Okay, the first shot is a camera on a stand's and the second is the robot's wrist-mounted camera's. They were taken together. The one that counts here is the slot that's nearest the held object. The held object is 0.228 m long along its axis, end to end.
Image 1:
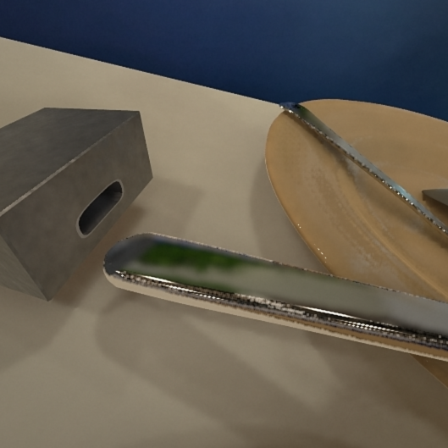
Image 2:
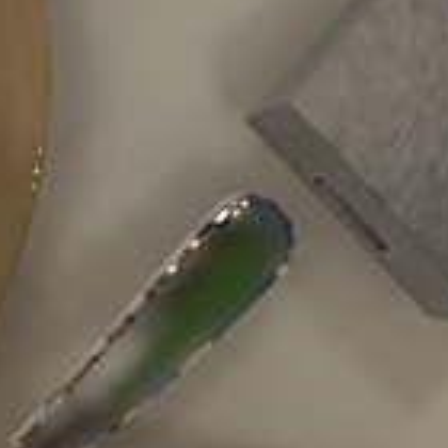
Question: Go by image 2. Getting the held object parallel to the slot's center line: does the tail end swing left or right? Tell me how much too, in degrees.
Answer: 0.6° right
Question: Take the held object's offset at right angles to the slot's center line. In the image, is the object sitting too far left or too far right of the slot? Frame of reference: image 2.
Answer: Left
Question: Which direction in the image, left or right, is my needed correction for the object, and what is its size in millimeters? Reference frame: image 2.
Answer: Right, 11 mm
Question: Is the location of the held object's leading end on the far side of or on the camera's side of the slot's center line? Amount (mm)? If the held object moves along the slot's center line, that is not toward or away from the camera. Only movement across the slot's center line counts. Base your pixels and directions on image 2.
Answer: 4 mm to the far side
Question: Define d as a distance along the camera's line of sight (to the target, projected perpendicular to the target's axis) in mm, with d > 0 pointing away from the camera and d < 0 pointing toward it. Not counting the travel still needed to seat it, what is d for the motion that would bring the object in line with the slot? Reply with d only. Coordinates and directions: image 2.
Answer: -4
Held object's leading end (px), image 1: (113, 251)
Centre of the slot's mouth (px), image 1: (102, 205)
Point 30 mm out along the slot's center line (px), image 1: (200, 222)
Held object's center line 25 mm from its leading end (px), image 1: (200, 272)
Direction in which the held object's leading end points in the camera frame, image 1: [-0.93, -0.15, 0.33]
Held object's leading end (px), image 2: (278, 209)
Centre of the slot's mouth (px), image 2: (351, 214)
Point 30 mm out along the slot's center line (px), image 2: (248, 331)
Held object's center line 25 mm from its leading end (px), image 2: (190, 303)
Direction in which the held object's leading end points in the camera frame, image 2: [0.71, -0.70, 0.07]
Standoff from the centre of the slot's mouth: 8 mm
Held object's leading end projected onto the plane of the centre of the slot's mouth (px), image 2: (305, 179)
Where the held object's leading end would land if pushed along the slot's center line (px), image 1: (88, 245)
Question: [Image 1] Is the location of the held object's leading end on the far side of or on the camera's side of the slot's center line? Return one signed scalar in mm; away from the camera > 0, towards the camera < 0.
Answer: -2
